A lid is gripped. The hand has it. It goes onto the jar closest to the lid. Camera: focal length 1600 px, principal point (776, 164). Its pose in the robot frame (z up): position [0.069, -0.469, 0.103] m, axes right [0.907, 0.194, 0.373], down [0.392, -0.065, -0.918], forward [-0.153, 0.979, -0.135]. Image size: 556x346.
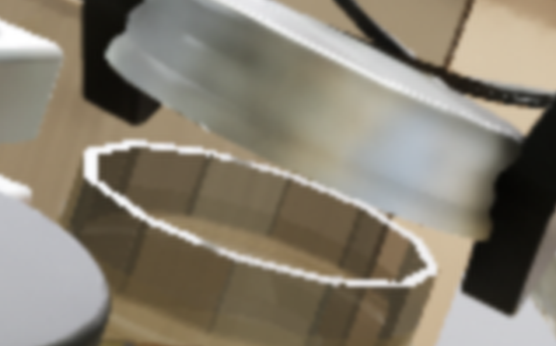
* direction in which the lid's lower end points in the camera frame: [-0.45, 0.89, 0.00]
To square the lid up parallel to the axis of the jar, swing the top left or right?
left
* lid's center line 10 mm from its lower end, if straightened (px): (337, 61)
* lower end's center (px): (306, 147)
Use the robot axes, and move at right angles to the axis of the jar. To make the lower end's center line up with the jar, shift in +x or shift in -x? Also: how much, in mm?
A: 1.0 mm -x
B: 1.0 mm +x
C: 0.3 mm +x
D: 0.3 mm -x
A
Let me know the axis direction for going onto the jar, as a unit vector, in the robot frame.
[0.00, 0.00, -1.00]
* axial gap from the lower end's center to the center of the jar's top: 7.7 mm
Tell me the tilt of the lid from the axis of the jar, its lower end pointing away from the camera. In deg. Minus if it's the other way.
-5.9
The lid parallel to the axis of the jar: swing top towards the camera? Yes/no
yes
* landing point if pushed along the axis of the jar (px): (282, 213)
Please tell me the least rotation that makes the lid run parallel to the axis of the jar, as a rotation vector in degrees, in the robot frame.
[8, -4, 0]
